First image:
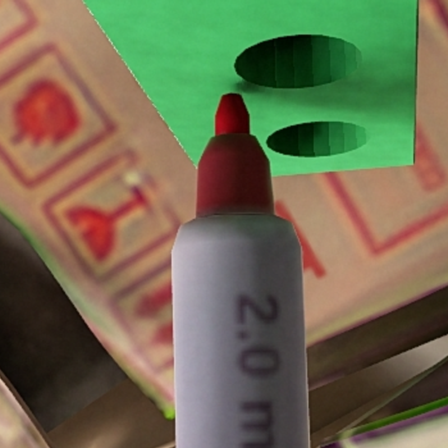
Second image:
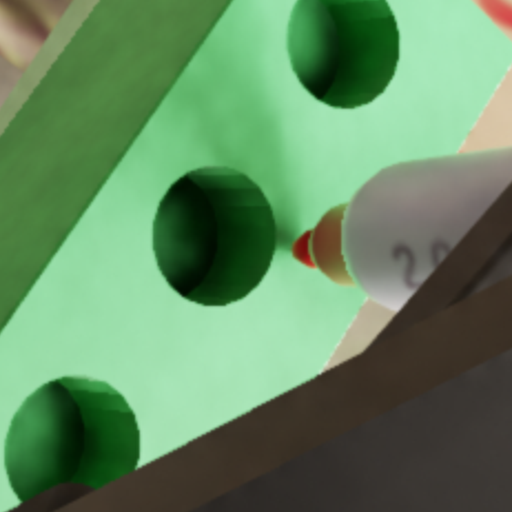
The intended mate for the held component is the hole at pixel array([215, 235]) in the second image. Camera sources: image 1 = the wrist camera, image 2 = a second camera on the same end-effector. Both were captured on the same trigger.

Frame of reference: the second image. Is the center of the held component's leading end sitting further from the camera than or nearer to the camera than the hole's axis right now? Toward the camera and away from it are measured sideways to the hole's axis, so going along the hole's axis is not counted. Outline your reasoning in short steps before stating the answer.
The second image: leading end at (298, 250), hole at (215, 235)
The first image: leading end at (231, 92), hole at (297, 63)
Let g be the gap along the axis, d the offset away from the second image's camera, and s the offset downward in the second image
s ≈ 1.5 mm
In the second image it looks 9.0 mm out along the axis: 0.5 g + 0.86 d - 0.01 s = 9.0
In the first image it looks 3.0 mm out along the axis: 0.91 g + 0.27 d - 0.31 s = 3.0
Solving: g = 0.8 mm, d = 10.0 mm
Answer: further

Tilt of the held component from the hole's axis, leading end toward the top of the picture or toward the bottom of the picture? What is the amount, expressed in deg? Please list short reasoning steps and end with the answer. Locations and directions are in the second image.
Leading end at (298, 250)
20 mm back along its center line: (412, 238)
If it were straight, that would be at (402, 251)
The difference has a component of 13.3 px toward the top of the picture
At about 9.64 px/mm, that's 13.3 / 9.64 = 1.4 mm
Its back end leans asin(1.4 / 20) = 4° that way, so its leading end points toward the bottom of the picture
Answer: down, 4 degrees

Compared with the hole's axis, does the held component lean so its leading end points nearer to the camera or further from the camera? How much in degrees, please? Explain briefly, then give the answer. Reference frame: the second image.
If it were straight, the held component would be seen about 32° from end-on
It's seen about 36° from end-on
Its back end leans 36 - 32 = 4° further from the camera, so its leading end points nearer to the camera
Answer: nearer, 4 degrees

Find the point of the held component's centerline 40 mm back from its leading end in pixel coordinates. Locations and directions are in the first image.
(241, 414)

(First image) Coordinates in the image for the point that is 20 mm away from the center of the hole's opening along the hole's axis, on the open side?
(304, 225)

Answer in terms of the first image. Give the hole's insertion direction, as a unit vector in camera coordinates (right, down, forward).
[-0.01, -0.98, 0.21]

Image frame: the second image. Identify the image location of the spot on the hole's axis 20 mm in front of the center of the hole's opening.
(317, 235)

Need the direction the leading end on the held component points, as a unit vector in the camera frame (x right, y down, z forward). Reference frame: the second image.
[-0.71, 0.09, 0.70]

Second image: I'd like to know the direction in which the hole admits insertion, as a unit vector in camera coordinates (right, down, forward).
[-0.66, 0.02, 0.75]

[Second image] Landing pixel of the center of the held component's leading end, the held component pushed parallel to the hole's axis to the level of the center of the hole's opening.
(293, 250)

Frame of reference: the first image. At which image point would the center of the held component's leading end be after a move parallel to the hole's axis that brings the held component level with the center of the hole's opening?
(231, 85)

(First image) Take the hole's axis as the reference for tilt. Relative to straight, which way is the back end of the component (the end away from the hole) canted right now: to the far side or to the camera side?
Far side

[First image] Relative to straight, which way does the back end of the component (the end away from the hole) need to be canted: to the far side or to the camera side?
Camera side
